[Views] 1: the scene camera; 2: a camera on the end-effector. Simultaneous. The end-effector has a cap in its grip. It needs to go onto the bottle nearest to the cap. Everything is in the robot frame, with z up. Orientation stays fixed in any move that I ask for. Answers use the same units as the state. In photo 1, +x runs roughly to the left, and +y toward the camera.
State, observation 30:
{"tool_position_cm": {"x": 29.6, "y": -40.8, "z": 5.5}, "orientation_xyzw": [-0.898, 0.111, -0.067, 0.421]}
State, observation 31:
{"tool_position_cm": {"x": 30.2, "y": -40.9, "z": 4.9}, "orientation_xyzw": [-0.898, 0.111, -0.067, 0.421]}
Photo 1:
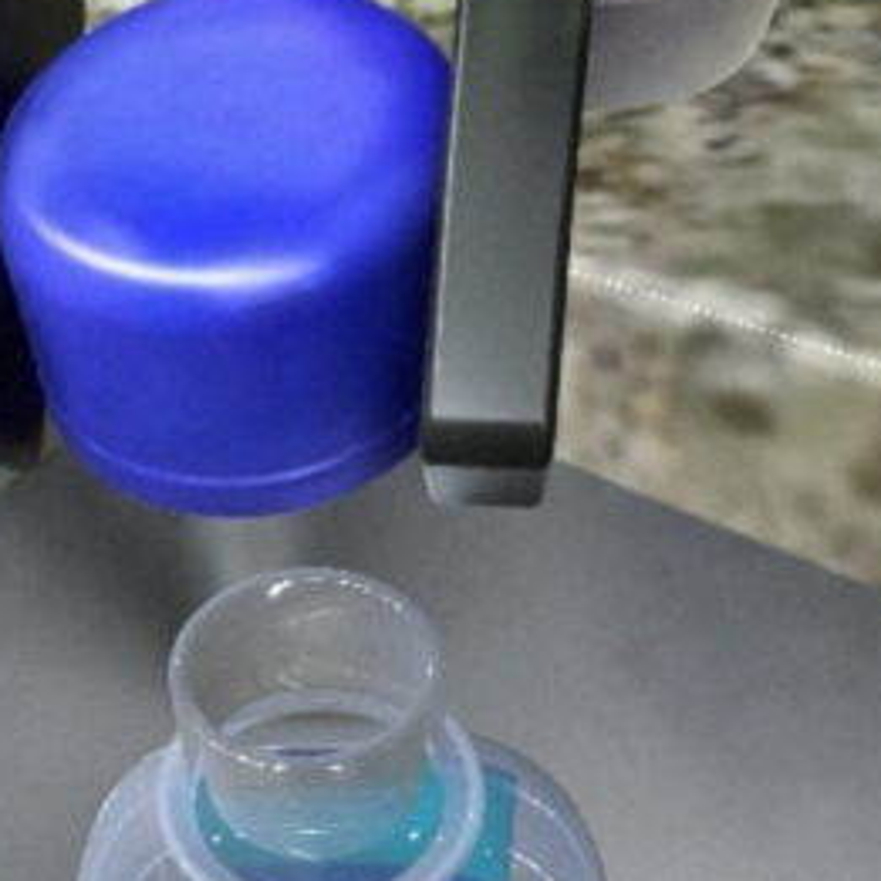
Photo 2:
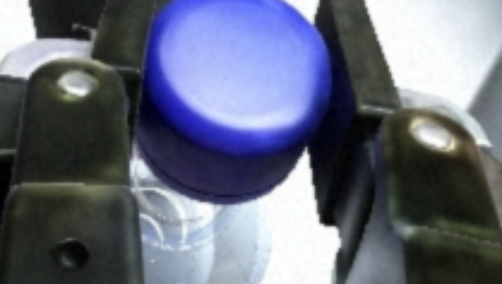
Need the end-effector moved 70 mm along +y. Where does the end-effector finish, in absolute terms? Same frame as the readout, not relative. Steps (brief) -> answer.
Now at {"x": 30.2, "y": -40.9, "z": 4.9}
Move by {"x": 0.0, "y": 7.0, "z": 0.0}
x: 30.2 + 0.0 = 30.2
y: -40.9 + 7.0 = -33.9
z: 4.9 + 0.0 = 4.9
Answer: {"x": 30.2, "y": -33.9, "z": 4.9}

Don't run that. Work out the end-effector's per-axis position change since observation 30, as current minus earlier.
{"x": 0.6, "y": -0.1, "z": -0.6}
